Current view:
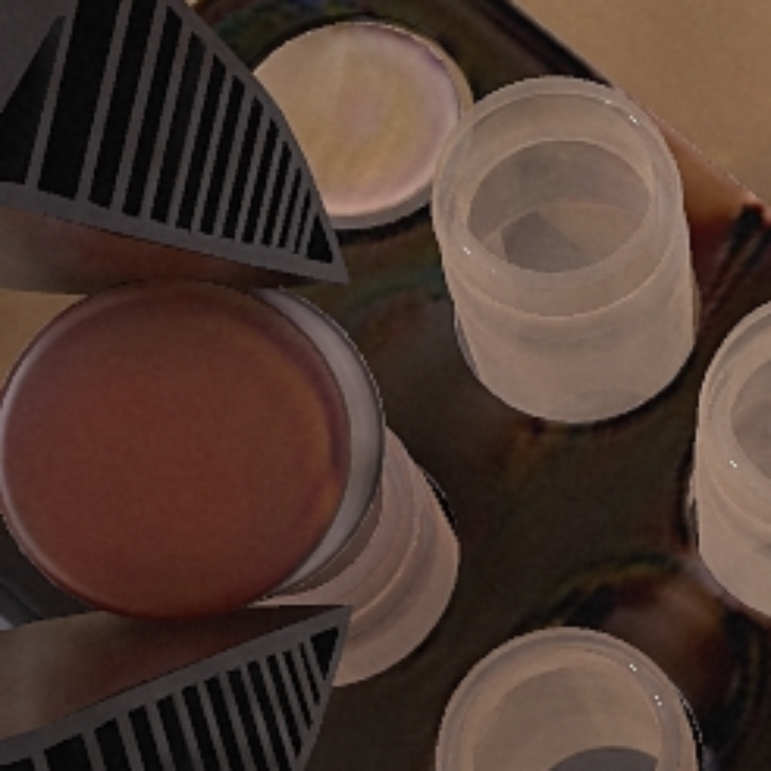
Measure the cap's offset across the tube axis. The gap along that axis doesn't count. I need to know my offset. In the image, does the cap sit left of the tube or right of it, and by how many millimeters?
Right of it, 0.7 mm
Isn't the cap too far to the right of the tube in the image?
Yes
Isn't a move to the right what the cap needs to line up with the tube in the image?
No
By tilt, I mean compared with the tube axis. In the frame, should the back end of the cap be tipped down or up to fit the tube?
up
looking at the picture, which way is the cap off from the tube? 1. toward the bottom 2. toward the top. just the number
1
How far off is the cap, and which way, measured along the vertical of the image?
3.1 mm toward the bottom
